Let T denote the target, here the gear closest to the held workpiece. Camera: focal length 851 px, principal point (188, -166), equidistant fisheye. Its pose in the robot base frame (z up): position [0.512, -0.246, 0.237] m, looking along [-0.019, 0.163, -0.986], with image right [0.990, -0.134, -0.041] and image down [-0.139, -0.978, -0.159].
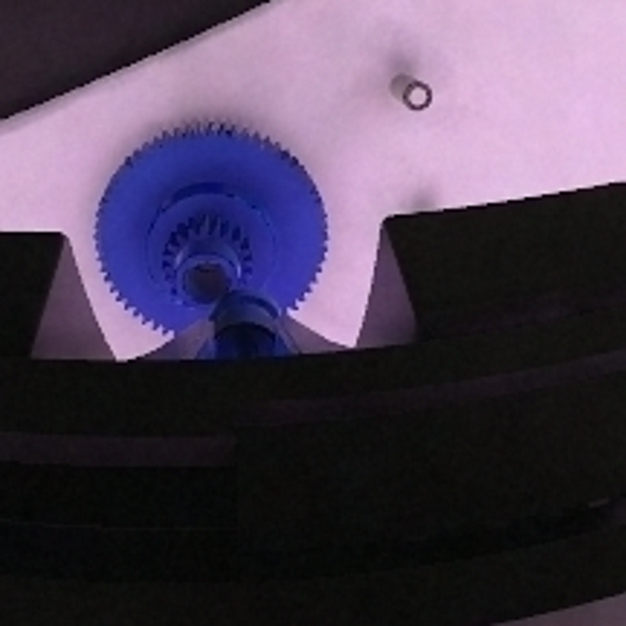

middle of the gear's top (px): (206, 282)
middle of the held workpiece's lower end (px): (244, 319)
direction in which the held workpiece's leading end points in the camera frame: [0.06, 0.10, 0.99]
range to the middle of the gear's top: 20.2 cm
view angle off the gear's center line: 21°
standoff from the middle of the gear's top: 26 mm
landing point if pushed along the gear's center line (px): (242, 275)
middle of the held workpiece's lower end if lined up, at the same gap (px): (203, 326)
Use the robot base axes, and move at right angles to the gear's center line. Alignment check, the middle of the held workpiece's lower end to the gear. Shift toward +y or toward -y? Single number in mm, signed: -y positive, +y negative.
1
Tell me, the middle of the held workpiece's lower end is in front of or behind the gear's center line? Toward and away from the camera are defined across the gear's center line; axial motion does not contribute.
in front
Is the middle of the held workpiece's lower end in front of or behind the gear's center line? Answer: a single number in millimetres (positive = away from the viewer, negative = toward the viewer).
-2
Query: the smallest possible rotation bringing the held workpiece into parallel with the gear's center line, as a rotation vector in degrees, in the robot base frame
[-3, 1, 0]
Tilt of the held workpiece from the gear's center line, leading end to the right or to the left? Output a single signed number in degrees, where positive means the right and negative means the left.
1
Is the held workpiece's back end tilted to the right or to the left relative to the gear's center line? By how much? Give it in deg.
1° left
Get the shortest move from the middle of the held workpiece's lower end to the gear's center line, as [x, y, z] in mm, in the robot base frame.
[-8.3, -0.7, 0.0]
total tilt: 3°
